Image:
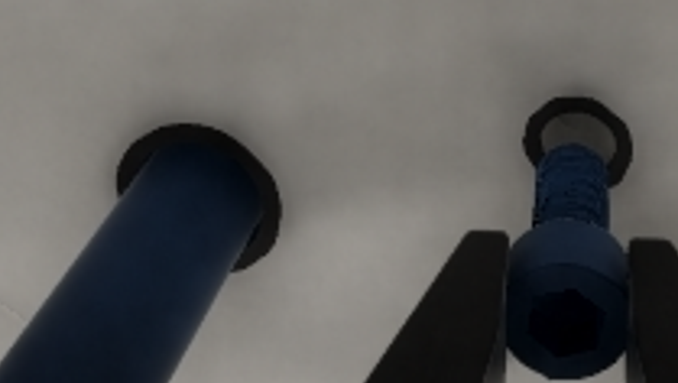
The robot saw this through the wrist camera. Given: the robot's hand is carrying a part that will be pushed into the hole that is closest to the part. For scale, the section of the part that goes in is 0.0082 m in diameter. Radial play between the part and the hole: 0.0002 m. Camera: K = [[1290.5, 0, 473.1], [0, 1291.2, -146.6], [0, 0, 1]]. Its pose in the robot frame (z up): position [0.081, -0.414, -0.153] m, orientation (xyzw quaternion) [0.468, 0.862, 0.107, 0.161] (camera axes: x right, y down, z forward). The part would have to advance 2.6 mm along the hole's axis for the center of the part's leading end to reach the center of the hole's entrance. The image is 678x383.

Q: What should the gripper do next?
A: Swing the part's tail end 4° left and 6° away from the camera, pivoting on its leading end. Shift the part 2.1 mm towards the camera. Then slide it straight in.
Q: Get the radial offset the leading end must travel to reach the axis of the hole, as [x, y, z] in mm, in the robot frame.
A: [-1.9, -0.8, 0.0]
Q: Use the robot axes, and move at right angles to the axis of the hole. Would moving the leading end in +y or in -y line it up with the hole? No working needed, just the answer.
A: -y
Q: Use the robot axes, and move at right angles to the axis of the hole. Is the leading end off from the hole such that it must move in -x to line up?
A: yes
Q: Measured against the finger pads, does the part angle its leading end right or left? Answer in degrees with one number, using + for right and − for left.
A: 1
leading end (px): (572, 173)
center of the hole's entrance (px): (577, 145)
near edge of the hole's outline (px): (583, 113)
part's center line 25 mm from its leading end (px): (565, 301)
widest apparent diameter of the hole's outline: 77 px
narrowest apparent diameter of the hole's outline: 65 px
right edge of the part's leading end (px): (607, 180)
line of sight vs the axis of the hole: 33°
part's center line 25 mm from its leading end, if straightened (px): (544, 319)
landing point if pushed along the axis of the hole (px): (574, 161)
